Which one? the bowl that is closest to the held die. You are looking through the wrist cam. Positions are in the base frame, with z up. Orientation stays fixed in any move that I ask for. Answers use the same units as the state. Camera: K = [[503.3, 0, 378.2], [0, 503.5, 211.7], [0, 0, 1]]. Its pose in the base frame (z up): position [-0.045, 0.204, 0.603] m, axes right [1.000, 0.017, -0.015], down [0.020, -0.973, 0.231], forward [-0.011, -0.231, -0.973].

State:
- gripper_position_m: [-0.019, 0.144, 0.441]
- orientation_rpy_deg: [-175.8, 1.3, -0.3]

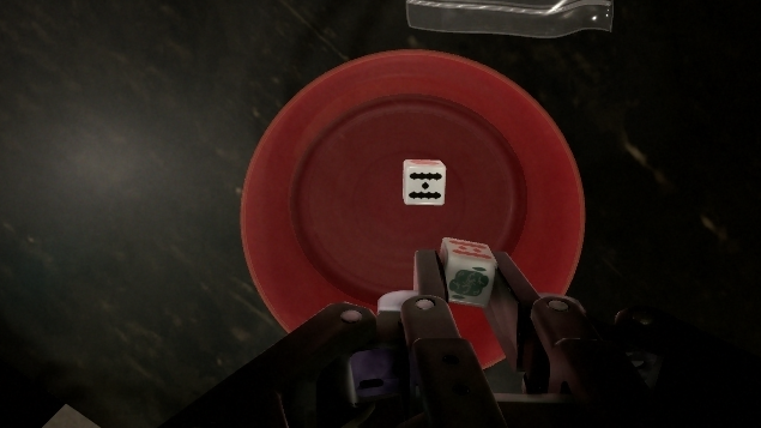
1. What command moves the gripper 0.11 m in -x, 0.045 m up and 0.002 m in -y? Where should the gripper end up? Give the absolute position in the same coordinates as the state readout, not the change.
[-0.129, 0.142, 0.486]
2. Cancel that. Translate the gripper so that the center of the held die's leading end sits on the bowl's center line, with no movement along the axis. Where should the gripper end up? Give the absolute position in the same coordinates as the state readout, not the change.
[-0.036, 0.153, 0.441]
